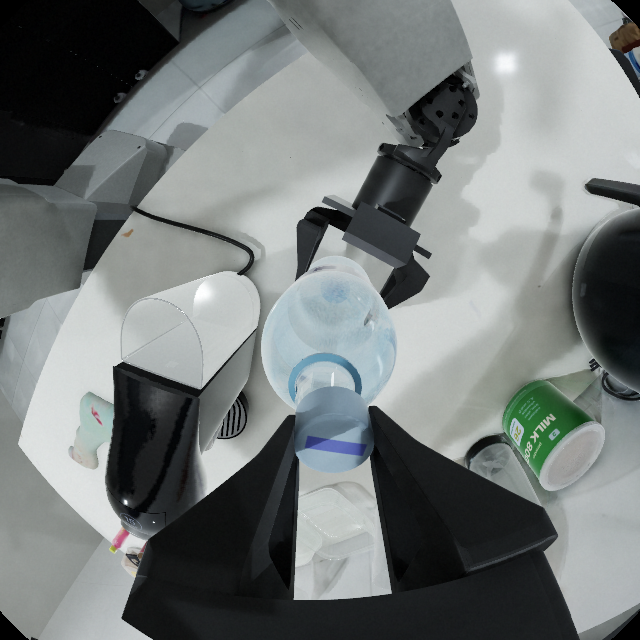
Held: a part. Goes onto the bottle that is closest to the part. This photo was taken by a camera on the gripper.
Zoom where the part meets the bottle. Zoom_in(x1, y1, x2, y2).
zoom_in(270, 360, 400, 490)
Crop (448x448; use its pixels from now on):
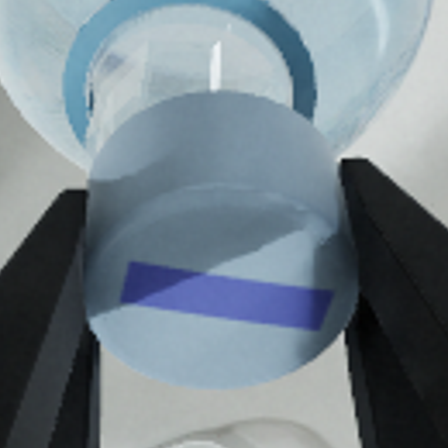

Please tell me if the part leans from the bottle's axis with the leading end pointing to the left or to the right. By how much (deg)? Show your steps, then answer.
Leading end at x=214, y=199
10 mm back along its center line: x=218, y=255
If it were straight, that would be at x=211, y=252
The difference has a component of 7.5 px to the right
At about 9.7 px/mm, that's 7.5 / 9.7 = 0.8 mm
Its back end leans asin(0.8 / 10) = 5° that way, so its leading end points to the left
Answer: 5° left

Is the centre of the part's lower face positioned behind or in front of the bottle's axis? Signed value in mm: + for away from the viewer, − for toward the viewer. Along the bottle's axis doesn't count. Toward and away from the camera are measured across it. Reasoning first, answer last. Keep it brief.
Leading end at x=214, y=199, bottle at x=179, y=175
Gap along the axis ≈ 2.1 mm
Pushed straight on, it lands at x=215, y=189
Its miss has a component of 11.2 px away from the viewer
Scale that way ≈ 7.3 px/mm
Offset = 11.2 / 7.3 = 1.5 mm
Answer: 1.5

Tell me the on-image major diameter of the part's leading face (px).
255

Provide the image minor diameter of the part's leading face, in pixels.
202

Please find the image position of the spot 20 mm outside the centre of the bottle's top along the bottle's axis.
x=166, y=285

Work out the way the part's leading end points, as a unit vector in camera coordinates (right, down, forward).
[-0.01, -0.30, 0.95]

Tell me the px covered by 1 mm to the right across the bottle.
8.9
